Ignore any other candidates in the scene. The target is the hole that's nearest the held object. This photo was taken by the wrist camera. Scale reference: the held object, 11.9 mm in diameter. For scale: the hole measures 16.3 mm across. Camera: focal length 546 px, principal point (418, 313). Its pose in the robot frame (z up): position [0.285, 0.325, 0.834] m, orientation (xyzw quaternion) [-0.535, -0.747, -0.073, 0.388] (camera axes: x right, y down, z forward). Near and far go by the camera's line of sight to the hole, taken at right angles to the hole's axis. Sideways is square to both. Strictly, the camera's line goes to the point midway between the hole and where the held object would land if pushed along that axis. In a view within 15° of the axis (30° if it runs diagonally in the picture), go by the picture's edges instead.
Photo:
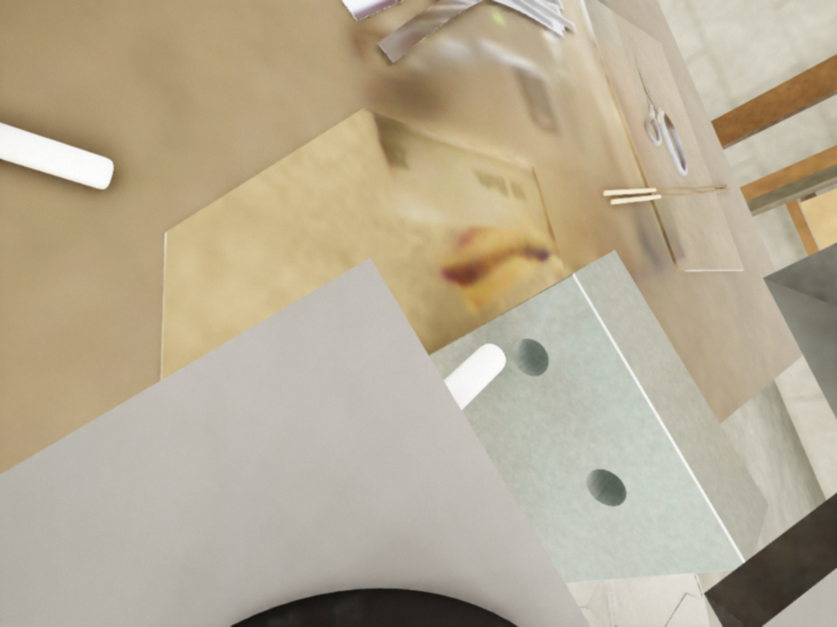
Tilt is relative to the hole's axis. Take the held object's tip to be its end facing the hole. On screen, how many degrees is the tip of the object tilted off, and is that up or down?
7°, up

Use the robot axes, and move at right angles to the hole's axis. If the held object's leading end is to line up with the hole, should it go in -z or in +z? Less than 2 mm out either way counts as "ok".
+z

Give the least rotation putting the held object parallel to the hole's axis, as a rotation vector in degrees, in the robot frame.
[-2, -2, -8]

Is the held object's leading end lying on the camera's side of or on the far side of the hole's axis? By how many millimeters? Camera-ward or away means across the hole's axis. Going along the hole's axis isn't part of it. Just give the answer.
1 mm to the far side

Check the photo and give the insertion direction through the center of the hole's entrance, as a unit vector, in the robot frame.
[-0.69, 0.72, 0.00]

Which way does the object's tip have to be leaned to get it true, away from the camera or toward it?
Away

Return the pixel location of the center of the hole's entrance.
(530, 357)

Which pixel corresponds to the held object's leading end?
(494, 355)

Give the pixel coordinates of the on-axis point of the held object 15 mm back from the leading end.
(474, 374)

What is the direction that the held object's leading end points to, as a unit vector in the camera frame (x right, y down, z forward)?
[0.59, -0.42, 0.69]

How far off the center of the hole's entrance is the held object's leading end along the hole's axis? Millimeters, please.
17 mm

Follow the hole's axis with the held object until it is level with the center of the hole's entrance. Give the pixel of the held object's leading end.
(515, 341)
